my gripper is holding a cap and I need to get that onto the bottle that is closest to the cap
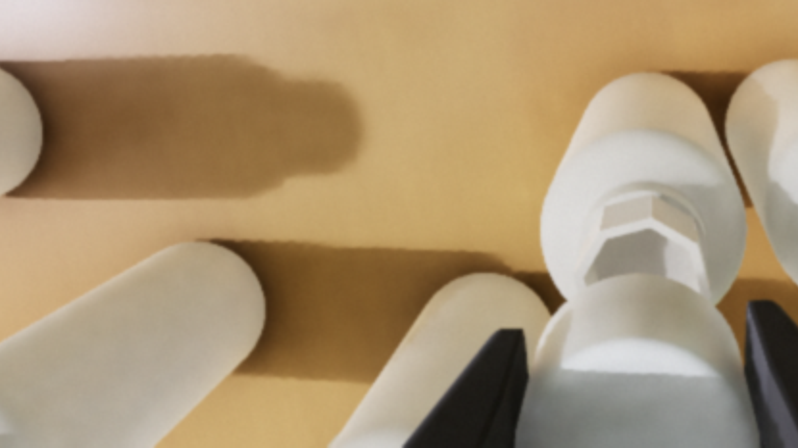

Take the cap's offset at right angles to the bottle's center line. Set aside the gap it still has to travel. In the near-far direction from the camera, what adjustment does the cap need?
Move it nearer the camera.
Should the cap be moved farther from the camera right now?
No
